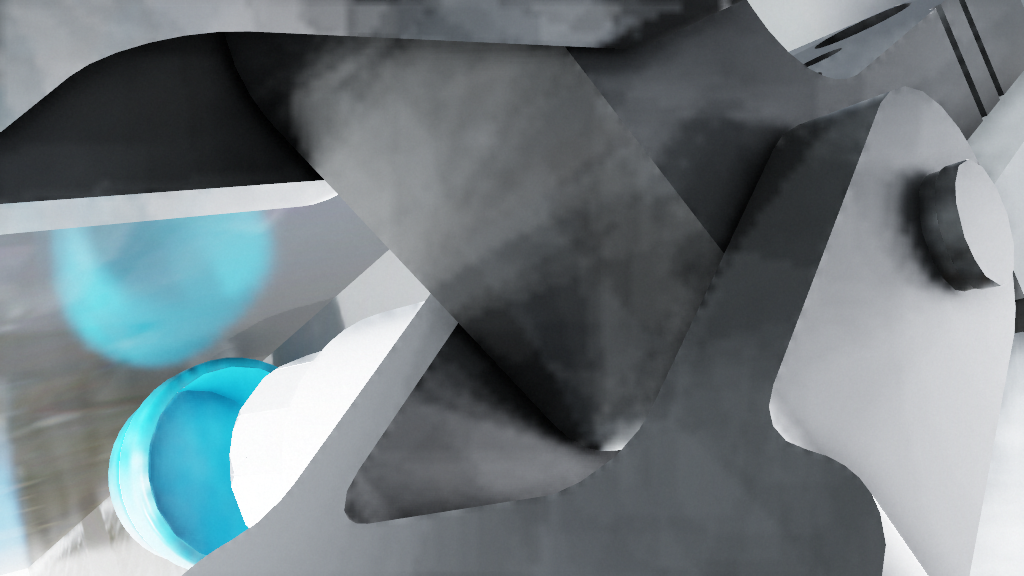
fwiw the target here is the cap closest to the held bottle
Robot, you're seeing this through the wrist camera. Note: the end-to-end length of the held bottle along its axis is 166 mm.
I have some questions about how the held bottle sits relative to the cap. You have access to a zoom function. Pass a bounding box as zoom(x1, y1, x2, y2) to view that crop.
zoom(0, 76, 500, 576)
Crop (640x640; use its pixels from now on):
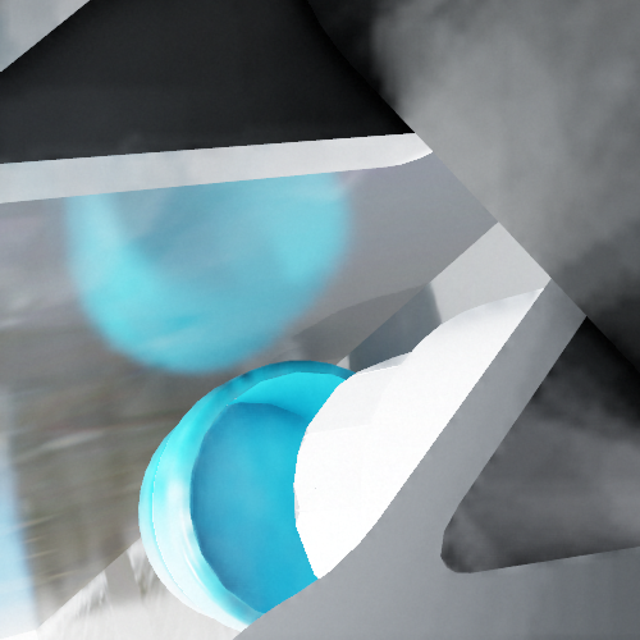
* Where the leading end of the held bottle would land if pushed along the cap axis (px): [306, 513]
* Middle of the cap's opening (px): [312, 495]
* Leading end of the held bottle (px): [420, 490]
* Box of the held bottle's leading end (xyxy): [292, 356, 535, 628]
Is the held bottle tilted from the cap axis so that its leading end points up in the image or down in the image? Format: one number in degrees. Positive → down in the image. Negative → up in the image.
-3
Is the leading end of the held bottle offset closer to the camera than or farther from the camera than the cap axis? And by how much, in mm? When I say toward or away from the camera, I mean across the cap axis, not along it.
Closer, 1 mm
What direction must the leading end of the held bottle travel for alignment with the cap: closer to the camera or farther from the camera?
Farther
